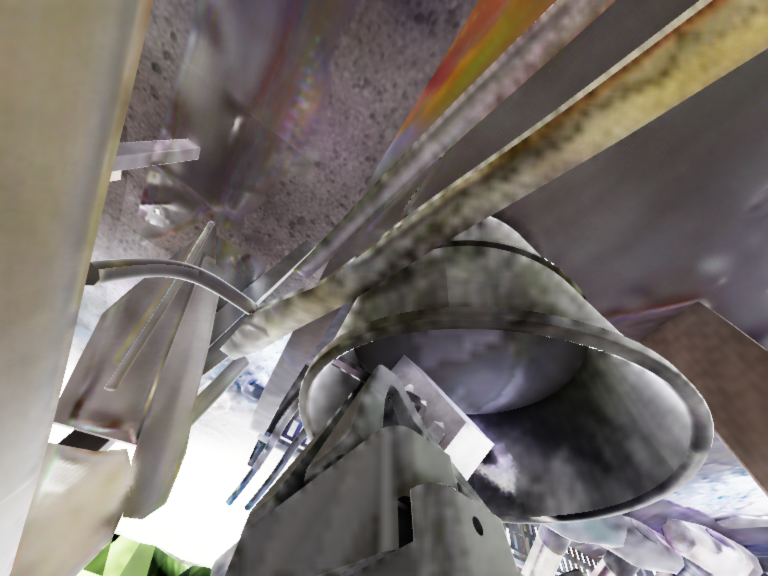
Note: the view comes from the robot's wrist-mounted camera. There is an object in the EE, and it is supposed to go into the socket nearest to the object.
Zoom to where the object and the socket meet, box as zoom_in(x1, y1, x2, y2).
zoom_in(340, 330, 470, 460)
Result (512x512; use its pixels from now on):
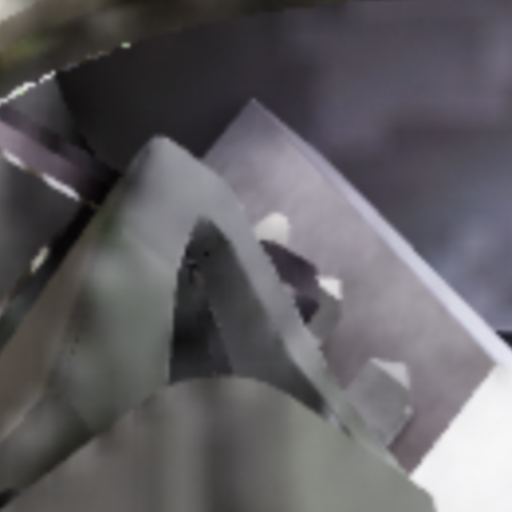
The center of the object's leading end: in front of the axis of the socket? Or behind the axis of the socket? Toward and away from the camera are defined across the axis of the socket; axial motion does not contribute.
In front
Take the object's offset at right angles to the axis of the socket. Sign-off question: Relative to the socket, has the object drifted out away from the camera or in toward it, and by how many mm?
In toward the camera, 8.0 mm
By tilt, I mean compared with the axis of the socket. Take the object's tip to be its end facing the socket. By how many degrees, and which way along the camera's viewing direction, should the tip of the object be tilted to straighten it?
5° toward the camera
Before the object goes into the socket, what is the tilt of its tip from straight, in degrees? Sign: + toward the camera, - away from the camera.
-5°
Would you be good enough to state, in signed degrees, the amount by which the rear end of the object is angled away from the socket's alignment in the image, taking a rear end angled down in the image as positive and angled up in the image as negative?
+6°
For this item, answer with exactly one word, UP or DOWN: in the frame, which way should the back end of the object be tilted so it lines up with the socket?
UP
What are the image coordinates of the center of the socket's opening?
(310, 315)
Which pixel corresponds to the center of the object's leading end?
(293, 300)
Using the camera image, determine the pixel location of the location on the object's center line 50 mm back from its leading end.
(28, 144)
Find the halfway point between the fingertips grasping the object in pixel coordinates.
(160, 185)
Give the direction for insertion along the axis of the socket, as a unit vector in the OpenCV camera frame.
[0.72, 0.65, 0.24]
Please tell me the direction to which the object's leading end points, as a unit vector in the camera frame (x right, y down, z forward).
[0.74, 0.57, 0.35]
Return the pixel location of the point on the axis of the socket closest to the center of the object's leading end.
(269, 283)
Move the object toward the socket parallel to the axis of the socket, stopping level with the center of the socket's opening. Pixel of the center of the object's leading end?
(337, 334)
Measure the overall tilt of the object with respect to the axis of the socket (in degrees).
8°
